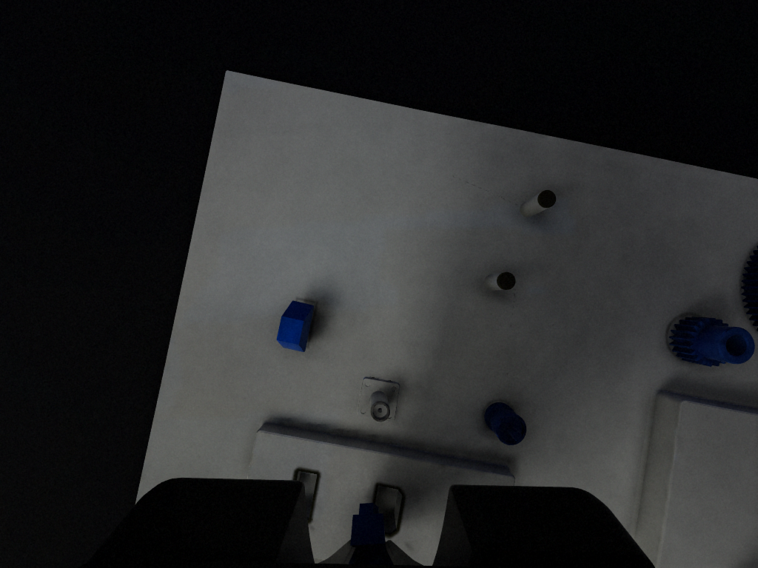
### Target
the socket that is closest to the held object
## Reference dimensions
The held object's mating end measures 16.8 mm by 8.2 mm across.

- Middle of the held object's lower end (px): [370, 522]
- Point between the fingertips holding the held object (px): [368, 550]
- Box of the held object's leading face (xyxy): [359, 502, 380, 543]
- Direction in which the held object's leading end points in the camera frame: [-0.02, 0.02, 1.00]
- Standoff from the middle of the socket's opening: 5.3 mm
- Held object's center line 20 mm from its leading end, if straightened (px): [369, 560]
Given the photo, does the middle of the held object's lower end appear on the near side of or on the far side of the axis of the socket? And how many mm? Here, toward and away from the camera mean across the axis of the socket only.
Far side, 1.2 mm
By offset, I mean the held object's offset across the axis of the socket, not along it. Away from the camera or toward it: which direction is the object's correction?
Toward the camera.
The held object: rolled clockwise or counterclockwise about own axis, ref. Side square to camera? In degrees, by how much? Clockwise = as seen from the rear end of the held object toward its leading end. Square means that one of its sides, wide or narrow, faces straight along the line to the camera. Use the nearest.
Counterclockwise, 4 degrees
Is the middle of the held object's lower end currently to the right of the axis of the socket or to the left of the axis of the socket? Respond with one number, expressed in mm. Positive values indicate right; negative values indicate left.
-7.5
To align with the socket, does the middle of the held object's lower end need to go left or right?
Right
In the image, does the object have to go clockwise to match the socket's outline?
Yes.
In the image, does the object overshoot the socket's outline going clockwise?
No.
